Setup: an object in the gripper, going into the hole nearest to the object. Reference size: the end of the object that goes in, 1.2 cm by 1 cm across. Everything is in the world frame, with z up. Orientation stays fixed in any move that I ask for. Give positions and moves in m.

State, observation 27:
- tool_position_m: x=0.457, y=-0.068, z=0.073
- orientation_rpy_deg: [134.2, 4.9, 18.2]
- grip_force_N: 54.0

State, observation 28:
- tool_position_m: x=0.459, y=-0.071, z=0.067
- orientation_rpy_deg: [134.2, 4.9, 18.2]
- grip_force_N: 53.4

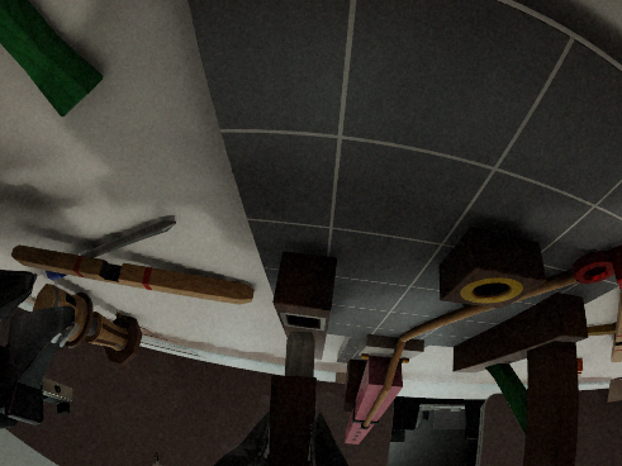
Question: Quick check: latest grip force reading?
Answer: 53.4 N

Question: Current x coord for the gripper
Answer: 0.459

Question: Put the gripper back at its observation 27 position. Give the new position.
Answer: x=0.457, y=-0.068, z=0.073
